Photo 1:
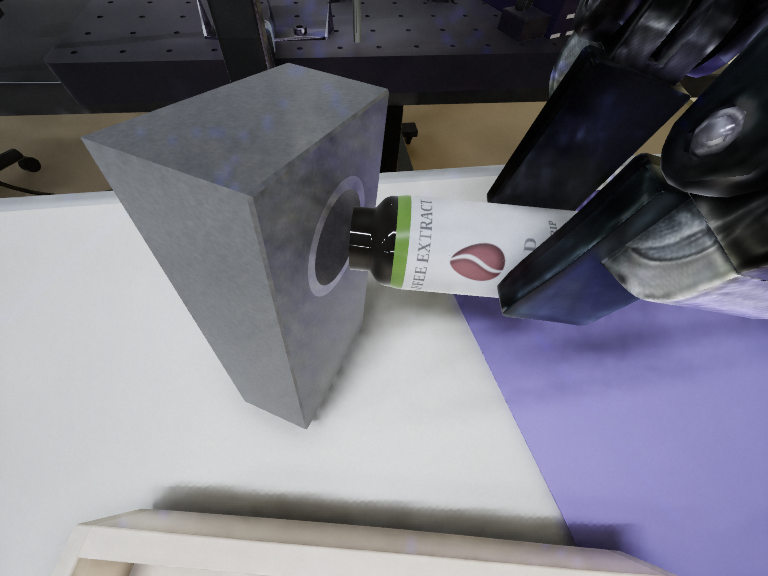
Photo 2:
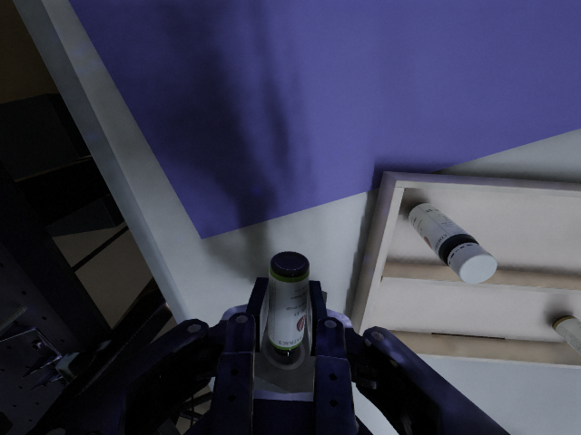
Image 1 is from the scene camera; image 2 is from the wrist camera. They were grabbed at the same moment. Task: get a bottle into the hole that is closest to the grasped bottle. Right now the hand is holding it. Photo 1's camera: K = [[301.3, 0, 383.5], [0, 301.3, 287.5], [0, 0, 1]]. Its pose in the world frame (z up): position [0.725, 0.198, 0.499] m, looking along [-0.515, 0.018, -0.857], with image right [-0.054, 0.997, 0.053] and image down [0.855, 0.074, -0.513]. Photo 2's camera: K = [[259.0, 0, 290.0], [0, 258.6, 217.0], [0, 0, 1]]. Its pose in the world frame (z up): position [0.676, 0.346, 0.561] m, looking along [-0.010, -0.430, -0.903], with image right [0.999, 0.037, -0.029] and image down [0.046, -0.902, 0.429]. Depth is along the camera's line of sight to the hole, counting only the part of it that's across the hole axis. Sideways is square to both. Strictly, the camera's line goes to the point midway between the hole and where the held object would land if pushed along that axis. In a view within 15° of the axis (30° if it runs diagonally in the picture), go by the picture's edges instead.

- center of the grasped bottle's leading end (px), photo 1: [353, 238]
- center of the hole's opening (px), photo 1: [339, 238]
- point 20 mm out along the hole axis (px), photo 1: [411, 263]
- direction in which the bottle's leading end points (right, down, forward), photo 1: [-1.00, -0.09, -0.02]
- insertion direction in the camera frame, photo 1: [-0.93, -0.34, 0.15]
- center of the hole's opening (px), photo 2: [283, 346]
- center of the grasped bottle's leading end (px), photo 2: [284, 345]
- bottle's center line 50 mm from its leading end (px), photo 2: [288, 288]
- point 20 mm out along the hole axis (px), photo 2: [293, 327]
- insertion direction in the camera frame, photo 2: [-0.35, 0.84, 0.41]
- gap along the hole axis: 3.8 mm
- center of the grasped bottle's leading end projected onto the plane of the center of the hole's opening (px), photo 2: [283, 349]
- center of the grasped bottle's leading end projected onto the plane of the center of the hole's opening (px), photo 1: [339, 233]
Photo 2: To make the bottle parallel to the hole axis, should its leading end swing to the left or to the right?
left
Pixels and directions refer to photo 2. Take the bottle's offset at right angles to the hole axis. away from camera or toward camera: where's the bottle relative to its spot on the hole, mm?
toward camera, 1.9 mm
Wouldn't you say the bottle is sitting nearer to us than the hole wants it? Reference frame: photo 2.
Yes
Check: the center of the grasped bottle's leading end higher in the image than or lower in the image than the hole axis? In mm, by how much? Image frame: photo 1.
higher, 1.2 mm
